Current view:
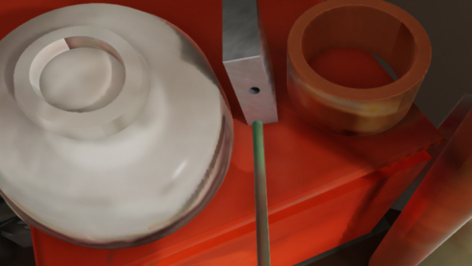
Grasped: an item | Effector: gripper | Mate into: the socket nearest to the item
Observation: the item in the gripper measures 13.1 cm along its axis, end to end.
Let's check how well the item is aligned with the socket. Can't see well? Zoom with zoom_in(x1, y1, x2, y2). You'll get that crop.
zoom_in(200, 60, 300, 160)
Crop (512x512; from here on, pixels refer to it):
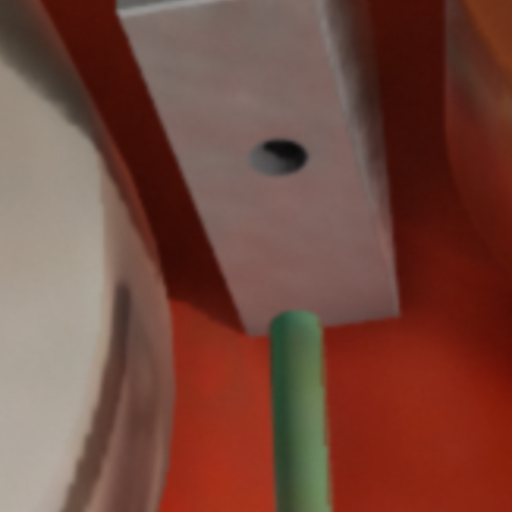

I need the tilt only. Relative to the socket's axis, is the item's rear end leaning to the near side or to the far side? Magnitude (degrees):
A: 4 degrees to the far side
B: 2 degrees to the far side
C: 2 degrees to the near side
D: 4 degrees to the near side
D

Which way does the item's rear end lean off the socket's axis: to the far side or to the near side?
Near side

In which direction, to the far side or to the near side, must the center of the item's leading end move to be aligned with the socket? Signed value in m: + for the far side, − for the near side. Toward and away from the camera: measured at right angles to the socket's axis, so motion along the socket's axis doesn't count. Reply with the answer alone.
0.000

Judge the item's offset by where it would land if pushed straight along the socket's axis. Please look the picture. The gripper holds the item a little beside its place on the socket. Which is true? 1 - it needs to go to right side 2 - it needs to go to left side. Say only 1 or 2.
2

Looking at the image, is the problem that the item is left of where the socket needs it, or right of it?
It's right of it.
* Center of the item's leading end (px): (295, 324)
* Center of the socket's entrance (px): (278, 157)
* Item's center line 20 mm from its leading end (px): (301, 461)
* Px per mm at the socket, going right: 7.7
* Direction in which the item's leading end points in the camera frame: [-0.01, -0.82, 0.57]
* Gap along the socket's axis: 0.025 m
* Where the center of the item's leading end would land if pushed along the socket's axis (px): (285, 159)
